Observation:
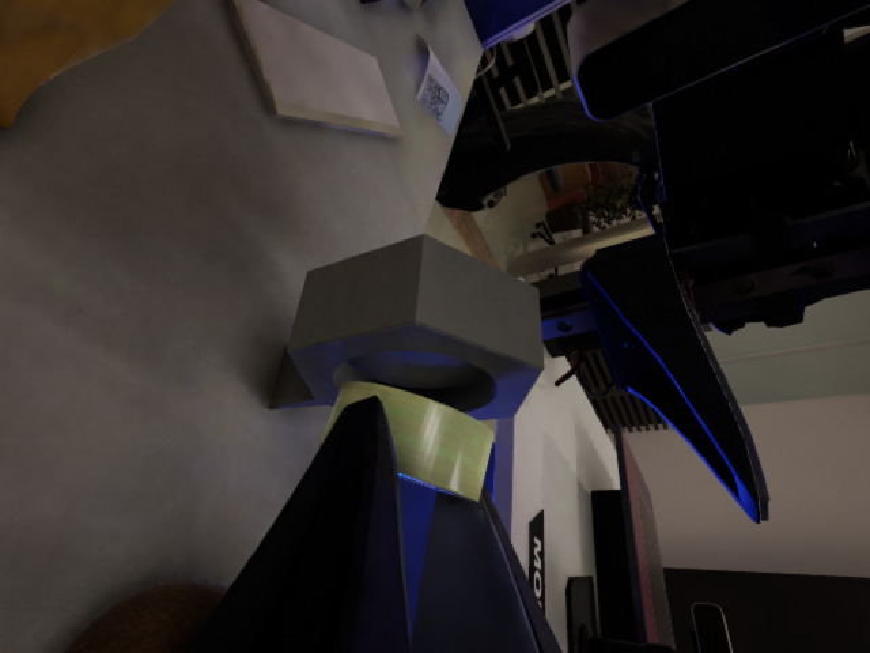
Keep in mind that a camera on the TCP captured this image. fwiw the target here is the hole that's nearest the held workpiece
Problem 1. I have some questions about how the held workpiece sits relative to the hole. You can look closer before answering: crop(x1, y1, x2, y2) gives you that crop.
crop(290, 160, 610, 480)
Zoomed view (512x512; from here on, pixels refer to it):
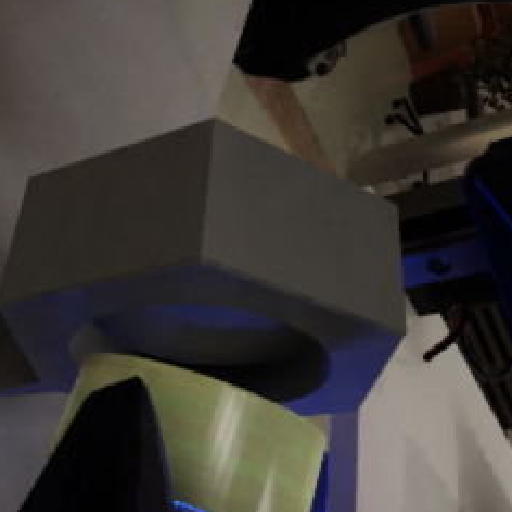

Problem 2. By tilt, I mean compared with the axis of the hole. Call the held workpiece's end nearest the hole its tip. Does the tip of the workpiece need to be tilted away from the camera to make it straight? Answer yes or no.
yes

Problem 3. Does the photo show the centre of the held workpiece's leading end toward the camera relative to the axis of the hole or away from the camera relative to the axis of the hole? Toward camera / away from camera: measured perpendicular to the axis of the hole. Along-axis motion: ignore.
Toward

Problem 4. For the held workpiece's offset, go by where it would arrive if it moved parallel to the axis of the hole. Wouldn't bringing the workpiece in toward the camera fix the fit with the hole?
No

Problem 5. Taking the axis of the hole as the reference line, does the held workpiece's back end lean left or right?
Left

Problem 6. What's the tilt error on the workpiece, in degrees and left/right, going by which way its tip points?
14° right

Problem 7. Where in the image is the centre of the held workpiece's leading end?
(204, 402)

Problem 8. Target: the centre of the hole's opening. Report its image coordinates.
(201, 365)

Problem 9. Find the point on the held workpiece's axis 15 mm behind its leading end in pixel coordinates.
(176, 487)

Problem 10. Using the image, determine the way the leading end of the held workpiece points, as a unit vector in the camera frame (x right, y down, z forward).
[0.30, -0.88, 0.36]

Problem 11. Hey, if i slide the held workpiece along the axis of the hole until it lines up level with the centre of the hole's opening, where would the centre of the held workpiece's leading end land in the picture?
(208, 353)

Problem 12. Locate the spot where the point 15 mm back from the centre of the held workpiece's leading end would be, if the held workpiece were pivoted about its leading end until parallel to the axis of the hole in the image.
(196, 489)

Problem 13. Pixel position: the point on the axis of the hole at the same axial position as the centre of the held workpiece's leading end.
(196, 412)

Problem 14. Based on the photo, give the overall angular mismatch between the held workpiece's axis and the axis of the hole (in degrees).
16°
